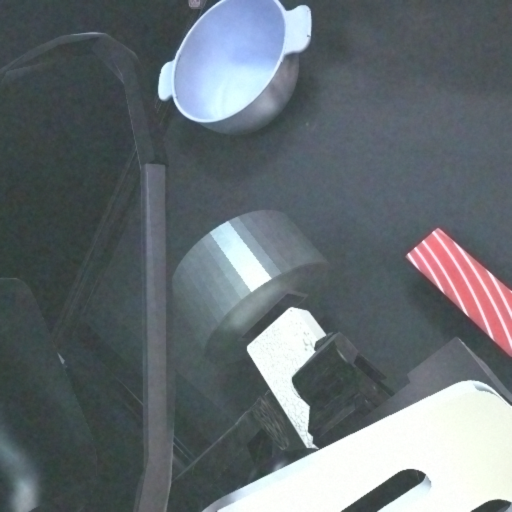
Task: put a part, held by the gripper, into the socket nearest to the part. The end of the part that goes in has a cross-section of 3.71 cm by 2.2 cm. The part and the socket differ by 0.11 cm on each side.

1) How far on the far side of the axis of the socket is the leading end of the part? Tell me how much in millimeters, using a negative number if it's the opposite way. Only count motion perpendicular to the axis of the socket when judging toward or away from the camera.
-5.9
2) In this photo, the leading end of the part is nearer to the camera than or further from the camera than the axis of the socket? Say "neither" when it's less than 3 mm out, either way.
Nearer
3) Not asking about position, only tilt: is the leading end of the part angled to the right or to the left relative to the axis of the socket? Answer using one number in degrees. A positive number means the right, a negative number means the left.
1
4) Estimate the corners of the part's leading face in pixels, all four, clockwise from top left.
(244, 347), (290, 305), (306, 308), (263, 347)
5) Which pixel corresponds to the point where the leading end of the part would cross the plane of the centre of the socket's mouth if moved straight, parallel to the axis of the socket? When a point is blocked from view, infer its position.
(268, 316)
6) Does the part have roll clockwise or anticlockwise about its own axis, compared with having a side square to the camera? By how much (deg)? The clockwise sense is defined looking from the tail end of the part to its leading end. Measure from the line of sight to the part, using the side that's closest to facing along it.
Anticlockwise, 20 deg
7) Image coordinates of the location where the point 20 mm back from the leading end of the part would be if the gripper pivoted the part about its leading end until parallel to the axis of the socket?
(296, 356)
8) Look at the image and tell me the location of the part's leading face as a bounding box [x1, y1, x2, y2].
[244, 305, 306, 347]
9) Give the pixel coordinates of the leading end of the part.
(276, 327)
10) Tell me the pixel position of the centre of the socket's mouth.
(273, 317)
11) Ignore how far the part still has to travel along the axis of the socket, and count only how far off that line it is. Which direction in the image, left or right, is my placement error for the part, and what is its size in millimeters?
Left, 2.2 mm
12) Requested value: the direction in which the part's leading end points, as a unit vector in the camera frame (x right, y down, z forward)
[-0.52, -0.70, 0.49]
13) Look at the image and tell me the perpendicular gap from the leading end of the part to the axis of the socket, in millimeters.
6.3 mm
